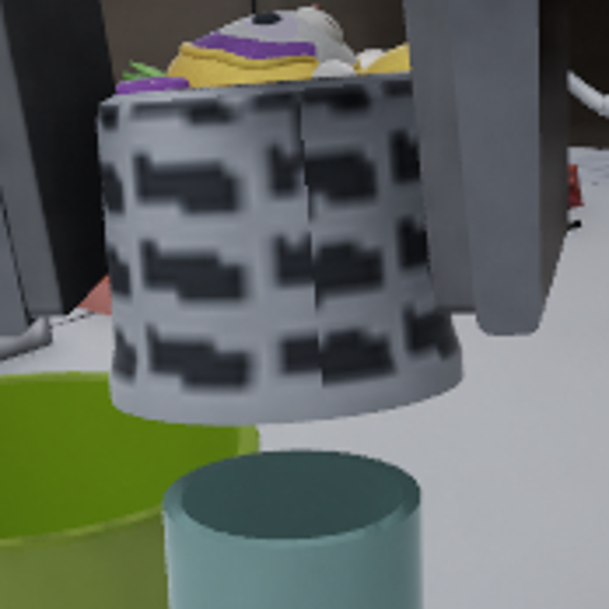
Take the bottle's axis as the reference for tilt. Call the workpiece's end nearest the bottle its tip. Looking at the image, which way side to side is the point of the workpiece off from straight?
Right
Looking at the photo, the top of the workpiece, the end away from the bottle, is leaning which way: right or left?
left
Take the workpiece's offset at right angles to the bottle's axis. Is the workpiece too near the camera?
No
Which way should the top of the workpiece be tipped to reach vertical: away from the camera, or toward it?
toward
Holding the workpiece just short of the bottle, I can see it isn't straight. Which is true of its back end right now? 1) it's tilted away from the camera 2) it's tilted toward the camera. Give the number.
1
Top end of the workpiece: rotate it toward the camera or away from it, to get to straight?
Toward
